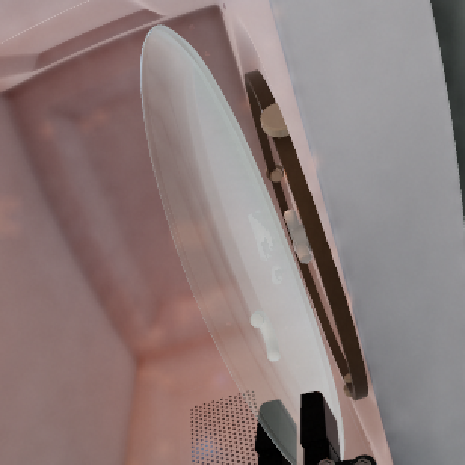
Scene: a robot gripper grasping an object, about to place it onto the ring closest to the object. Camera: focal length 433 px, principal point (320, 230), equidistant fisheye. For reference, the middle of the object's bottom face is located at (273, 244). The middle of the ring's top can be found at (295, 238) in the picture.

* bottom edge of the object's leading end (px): (345, 423)

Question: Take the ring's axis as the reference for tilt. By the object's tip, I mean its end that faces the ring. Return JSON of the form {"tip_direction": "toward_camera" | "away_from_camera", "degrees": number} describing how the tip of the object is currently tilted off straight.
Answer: {"tip_direction": "toward_camera", "degrees": 6}

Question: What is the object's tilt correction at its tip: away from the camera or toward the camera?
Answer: The tip needs 6° away from the camera.
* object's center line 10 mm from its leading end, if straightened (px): (255, 250)
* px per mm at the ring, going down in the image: 1.9
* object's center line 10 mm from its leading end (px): (256, 251)
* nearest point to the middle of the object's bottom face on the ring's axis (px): (274, 245)

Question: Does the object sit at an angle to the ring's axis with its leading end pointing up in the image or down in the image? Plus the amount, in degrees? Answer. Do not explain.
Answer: 2° up

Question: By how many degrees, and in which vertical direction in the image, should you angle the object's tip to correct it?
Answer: 2° down
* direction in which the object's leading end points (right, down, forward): [0.93, -0.36, 0.01]
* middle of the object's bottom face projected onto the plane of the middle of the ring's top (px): (295, 237)
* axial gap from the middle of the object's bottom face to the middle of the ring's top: 12 mm
